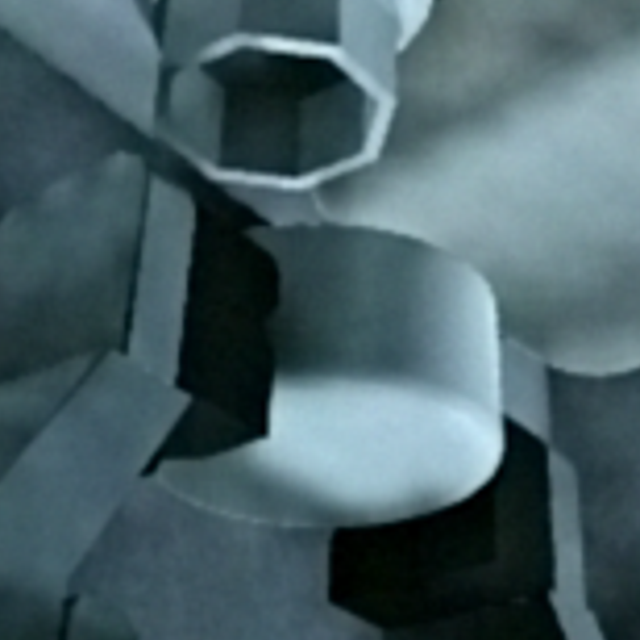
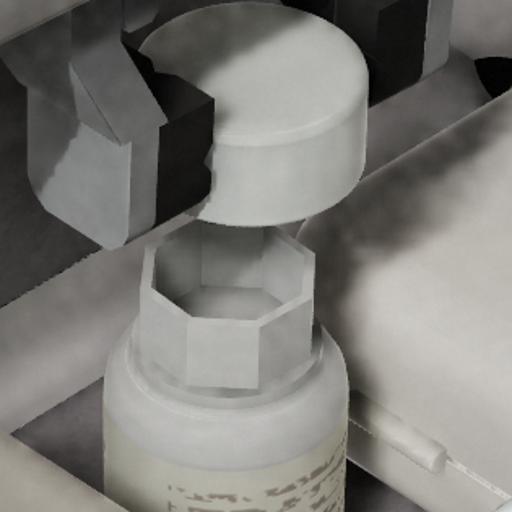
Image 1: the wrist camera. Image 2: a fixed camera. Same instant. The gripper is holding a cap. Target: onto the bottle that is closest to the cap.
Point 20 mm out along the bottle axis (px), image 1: [260, 294]
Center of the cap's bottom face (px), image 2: [249, 156]
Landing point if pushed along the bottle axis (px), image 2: [246, 296]
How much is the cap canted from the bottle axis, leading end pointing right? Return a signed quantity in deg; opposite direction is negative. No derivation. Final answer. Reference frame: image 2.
0
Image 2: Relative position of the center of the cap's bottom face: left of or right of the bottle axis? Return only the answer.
Right
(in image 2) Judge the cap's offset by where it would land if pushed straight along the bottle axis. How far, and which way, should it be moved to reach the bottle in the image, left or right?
2.4 mm left
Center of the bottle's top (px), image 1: [271, 116]
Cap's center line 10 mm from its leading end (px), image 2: [250, 93]
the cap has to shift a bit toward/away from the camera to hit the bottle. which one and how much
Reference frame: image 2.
away, 5.2 mm
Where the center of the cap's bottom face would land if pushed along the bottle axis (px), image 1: [327, 106]
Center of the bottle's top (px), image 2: [228, 271]
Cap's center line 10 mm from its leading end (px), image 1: [318, 419]
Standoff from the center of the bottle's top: 22.9 mm
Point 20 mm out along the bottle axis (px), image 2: [230, 150]
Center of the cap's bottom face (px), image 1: [321, 314]
